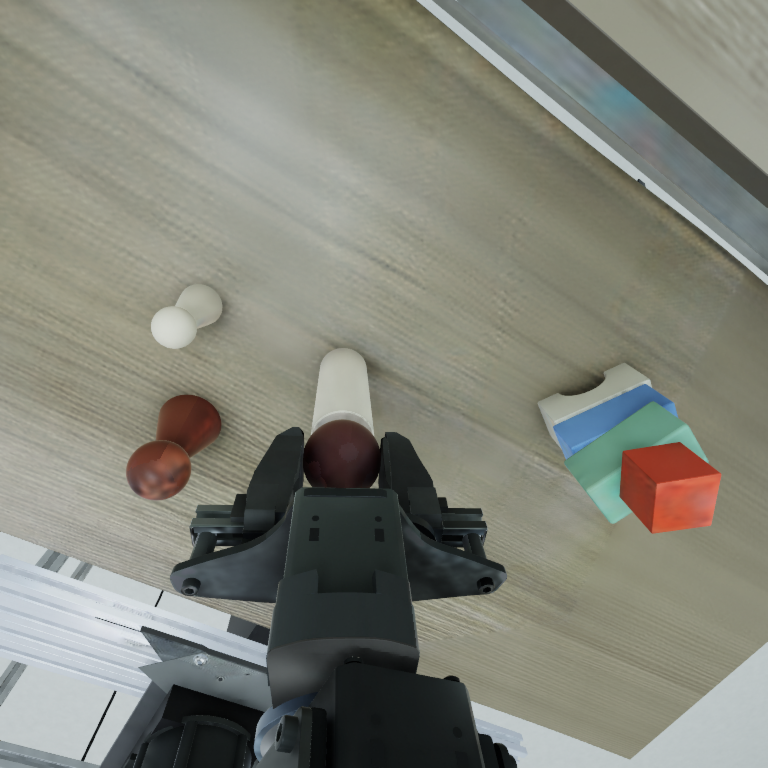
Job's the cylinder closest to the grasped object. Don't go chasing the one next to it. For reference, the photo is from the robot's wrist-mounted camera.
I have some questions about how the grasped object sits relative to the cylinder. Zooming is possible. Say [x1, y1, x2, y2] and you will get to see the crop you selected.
[290, 350, 450, 510]
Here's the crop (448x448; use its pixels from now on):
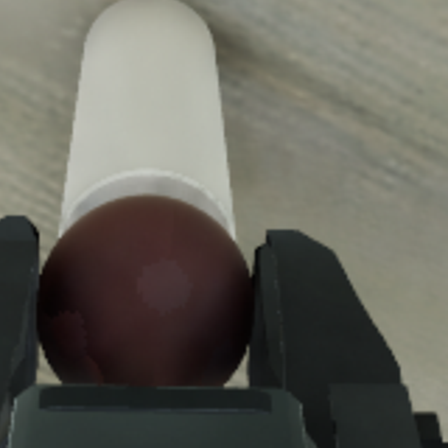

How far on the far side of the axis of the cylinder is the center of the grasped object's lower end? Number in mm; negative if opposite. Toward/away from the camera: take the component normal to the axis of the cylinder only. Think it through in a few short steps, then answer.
Leading end at [146, 275], cylinder at [147, 254]
Gap along the axis ≈ 12.5 mm
Pushed straight on, it lands at [147, 236]
Its miss has a component of 17.7 px closer to the camera
Scale that way ≈ 5.4 px/mm
Offset = 17.7 / 5.4 = 3.3 mm
Final answer: -3.3
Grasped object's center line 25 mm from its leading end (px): [145, 364]
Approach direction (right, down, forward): [-0.07, -0.38, 0.92]
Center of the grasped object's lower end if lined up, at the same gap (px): [146, 293]
